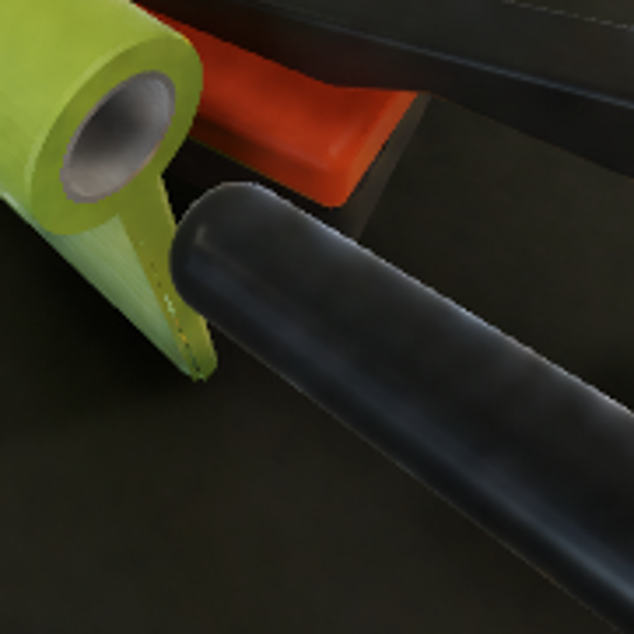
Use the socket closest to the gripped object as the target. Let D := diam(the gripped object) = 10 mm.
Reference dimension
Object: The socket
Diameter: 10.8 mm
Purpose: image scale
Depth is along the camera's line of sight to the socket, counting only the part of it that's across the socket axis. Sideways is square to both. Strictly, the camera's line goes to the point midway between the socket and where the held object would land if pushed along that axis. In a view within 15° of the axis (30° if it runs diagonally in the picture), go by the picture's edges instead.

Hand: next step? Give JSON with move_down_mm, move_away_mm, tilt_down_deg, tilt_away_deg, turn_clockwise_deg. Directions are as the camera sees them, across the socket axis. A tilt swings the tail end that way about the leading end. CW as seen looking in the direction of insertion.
{"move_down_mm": -1.6, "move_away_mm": -1.4, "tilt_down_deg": 5, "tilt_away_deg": 1, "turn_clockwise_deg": 0}
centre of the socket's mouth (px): [120, 138]
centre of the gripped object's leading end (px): [196, 226]
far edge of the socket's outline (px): [145, 159]
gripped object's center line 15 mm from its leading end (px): [397, 363]
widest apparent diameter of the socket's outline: 138 px
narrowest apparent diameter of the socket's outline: 69 px
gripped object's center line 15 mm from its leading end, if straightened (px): [386, 381]
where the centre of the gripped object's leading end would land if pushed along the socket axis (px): [114, 159]
